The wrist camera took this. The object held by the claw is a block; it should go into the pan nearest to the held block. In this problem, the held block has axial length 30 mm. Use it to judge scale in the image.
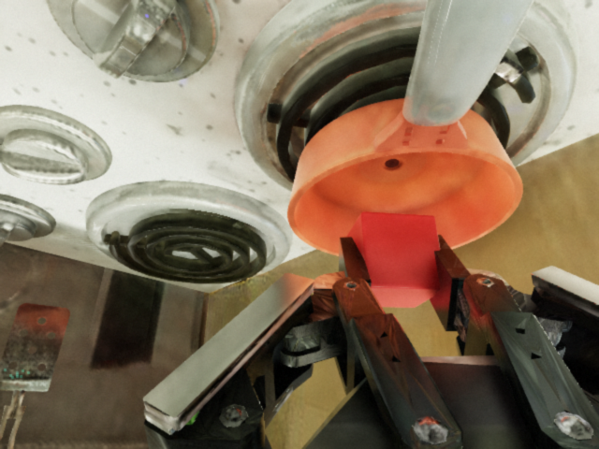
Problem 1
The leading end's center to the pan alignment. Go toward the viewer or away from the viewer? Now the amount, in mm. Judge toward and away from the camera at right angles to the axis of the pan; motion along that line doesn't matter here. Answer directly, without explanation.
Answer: toward, 6.9 mm
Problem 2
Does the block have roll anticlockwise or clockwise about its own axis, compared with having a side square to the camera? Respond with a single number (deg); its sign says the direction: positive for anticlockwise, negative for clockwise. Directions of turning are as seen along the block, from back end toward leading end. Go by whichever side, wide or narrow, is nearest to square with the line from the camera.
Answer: -22
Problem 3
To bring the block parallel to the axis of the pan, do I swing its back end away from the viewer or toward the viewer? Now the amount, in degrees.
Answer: toward, 3 degrees
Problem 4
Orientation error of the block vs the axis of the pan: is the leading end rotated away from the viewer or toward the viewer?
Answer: toward
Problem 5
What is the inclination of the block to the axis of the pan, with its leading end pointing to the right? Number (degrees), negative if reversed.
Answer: 0
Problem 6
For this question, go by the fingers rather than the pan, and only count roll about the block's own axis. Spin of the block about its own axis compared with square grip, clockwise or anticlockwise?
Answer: clockwise
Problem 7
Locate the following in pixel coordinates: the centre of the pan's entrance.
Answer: (399, 215)
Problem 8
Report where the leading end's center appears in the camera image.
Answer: (386, 227)
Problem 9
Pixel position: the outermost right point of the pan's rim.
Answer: (513, 202)
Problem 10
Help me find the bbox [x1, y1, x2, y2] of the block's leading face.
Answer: [342, 210, 435, 242]
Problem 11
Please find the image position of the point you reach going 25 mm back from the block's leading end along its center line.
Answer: (392, 286)
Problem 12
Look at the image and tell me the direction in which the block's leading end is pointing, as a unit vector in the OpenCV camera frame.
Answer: [-0.01, -0.91, 0.42]
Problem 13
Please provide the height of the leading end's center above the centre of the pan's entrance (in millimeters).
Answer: 1.5 mm
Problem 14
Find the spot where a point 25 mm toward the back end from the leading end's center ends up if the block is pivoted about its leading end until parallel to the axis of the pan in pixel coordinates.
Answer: (392, 285)
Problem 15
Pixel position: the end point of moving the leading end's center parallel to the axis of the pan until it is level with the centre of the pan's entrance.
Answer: (385, 224)
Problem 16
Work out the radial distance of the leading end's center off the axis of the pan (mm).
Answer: 9.1 mm
